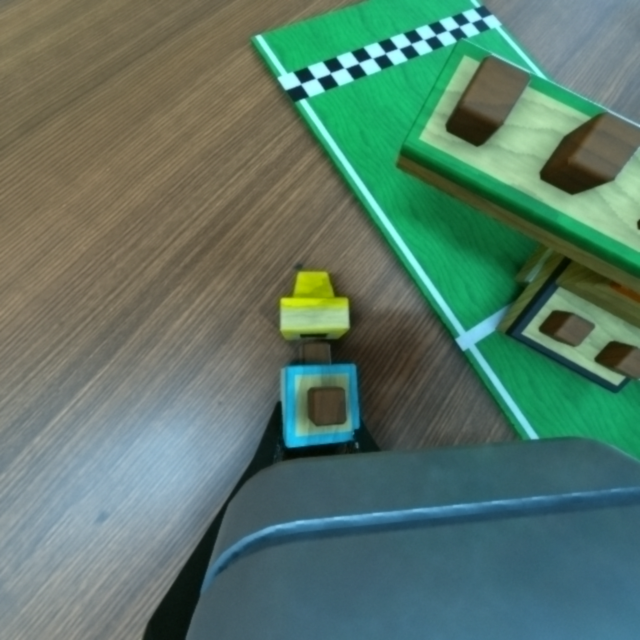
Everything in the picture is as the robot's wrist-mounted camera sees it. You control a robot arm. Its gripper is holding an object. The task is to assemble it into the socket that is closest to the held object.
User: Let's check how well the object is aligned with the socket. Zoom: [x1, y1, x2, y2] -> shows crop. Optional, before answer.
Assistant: [230, 300, 390, 460]
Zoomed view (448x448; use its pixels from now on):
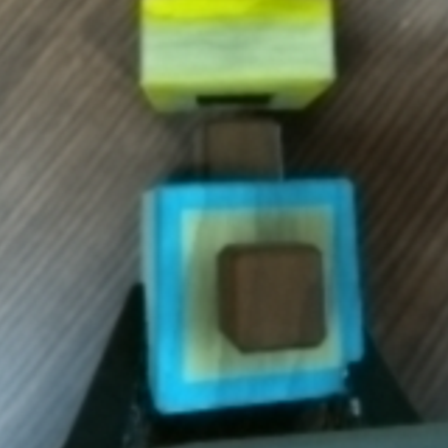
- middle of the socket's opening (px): (234, 99)
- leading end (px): (235, 121)
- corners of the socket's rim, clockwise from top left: (195, 94), (277, 93), (269, 104), (196, 105)
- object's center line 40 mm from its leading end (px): (242, 359)
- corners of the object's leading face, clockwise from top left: (193, 125), (204, 116), (281, 116), (262, 125)
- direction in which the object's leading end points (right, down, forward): [-0.03, -0.98, 0.21]
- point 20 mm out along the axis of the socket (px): (237, 212)

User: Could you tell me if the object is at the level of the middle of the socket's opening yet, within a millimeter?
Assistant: no
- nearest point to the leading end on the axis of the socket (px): (235, 121)
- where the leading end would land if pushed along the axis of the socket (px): (235, 99)
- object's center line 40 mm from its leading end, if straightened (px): (241, 358)

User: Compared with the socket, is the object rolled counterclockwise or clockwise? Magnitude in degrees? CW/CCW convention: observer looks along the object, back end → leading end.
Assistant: clockwise, 9°

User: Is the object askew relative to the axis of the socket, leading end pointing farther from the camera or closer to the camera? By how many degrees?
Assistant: farther, 1°

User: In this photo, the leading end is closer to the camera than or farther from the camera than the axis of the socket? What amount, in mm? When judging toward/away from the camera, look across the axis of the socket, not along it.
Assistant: Can't tell exactly from this view: somewhere between 3.0 mm closer and 13.0 mm farther. I'd look again from closer, or from another side.

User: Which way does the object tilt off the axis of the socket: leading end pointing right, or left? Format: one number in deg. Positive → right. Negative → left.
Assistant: 0
